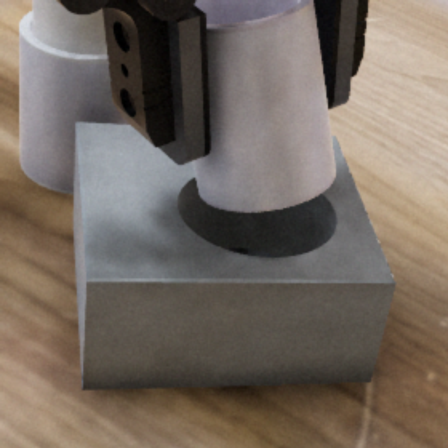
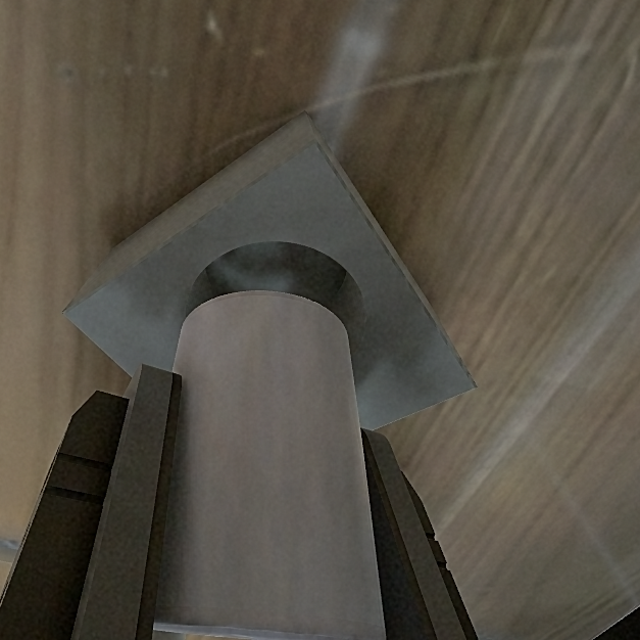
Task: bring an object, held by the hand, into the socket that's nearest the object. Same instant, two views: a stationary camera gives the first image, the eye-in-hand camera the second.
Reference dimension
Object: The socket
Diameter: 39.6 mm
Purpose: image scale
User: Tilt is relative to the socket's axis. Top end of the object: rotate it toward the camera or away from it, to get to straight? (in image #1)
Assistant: Toward
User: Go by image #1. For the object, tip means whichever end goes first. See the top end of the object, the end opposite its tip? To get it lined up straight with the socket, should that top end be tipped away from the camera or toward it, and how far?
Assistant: Toward the camera, 7 degrees.
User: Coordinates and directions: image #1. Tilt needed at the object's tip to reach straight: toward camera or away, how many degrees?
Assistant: Away, 7°
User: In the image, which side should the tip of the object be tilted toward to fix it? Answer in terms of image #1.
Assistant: Left
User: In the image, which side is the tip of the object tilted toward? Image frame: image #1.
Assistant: Right
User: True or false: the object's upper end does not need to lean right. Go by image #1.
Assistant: false
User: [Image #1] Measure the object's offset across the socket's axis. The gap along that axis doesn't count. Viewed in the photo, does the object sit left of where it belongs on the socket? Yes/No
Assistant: No
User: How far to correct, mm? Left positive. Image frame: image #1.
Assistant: 1 mm
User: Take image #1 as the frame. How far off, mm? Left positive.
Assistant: -1 mm
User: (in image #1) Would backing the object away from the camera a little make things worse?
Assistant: Yes
